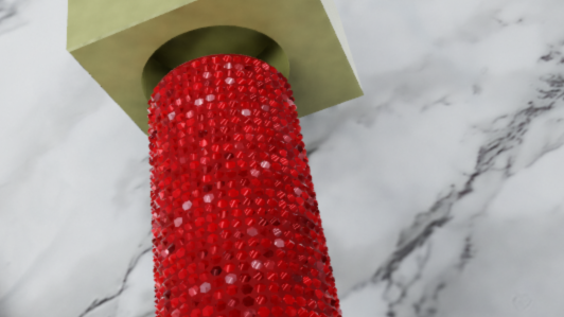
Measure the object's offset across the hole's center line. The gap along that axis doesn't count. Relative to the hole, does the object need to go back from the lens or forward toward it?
Forward toward the lens, 2.2 mm.
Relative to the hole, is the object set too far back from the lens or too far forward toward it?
Too far back from the lens, 2.2 mm.
